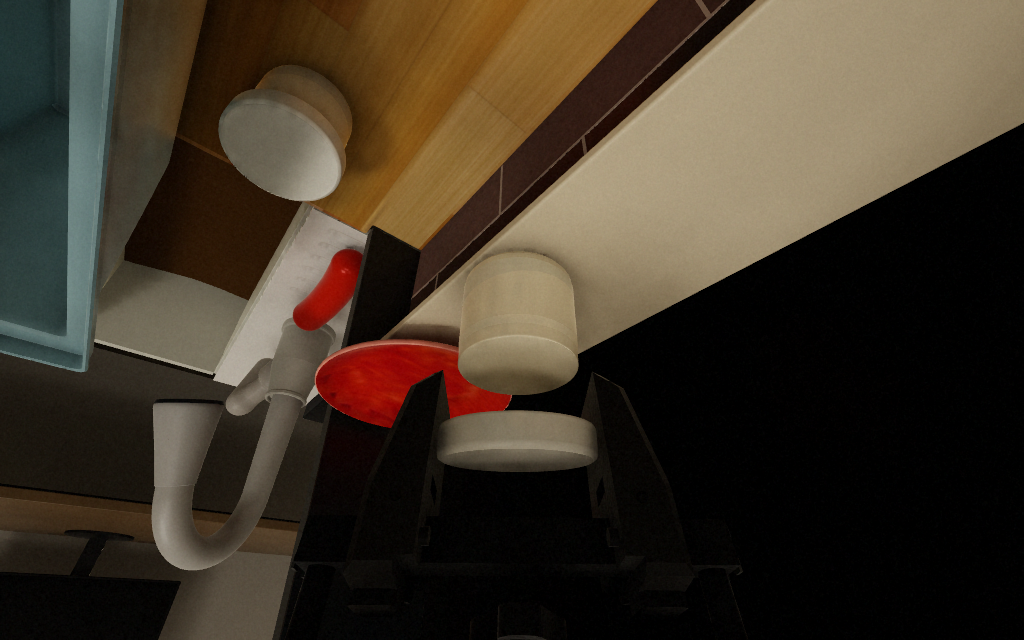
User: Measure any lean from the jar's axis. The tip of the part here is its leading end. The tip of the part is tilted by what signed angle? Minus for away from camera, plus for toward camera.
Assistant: +8.7°
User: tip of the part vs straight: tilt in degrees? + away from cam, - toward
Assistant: -8.7°
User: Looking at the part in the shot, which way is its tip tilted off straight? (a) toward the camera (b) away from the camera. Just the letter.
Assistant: a
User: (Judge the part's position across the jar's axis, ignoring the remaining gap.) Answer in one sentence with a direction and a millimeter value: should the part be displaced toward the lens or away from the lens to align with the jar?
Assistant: It should be displaced 3.1 mm away from the lens.
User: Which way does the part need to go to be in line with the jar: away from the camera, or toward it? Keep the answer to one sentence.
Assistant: It needs to go away from the camera.
